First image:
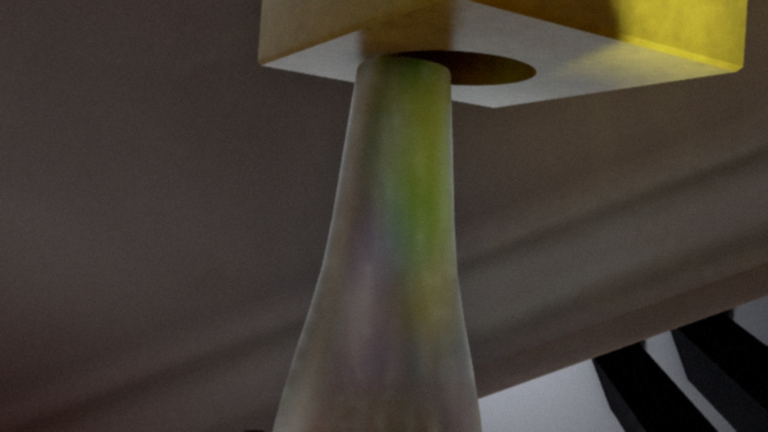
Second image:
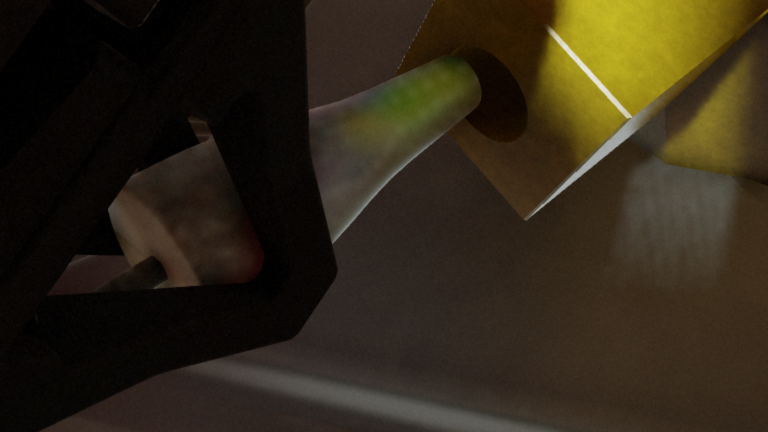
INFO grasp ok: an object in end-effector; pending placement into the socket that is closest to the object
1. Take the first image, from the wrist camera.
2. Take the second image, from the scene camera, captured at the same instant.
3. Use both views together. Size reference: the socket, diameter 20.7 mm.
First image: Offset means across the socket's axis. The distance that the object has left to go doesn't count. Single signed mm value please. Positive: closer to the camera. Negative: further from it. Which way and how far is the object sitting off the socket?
1
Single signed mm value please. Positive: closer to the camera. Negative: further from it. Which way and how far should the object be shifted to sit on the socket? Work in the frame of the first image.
-1
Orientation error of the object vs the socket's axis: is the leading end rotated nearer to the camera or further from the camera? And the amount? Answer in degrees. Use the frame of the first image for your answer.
further, 3°
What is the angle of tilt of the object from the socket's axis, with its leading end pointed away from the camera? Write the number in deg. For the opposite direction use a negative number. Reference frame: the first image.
3
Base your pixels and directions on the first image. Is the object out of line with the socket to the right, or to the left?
left
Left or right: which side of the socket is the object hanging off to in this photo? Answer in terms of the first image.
left
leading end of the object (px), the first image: [404, 68]
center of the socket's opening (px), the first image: [453, 69]
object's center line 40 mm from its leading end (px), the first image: [381, 387]
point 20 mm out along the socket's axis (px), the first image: [442, 226]
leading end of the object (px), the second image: [459, 81]
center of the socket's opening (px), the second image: [485, 95]
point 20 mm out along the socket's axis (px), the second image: [411, 147]
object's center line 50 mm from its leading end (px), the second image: [255, 208]
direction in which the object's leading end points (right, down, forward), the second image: [0.73, -0.49, 0.48]
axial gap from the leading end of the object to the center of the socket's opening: 0 mm
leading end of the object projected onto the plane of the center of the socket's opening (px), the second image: [461, 80]
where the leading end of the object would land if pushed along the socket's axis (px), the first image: [404, 65]
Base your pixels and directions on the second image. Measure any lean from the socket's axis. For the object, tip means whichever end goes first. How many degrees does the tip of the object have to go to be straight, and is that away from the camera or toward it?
2°, toward the camera
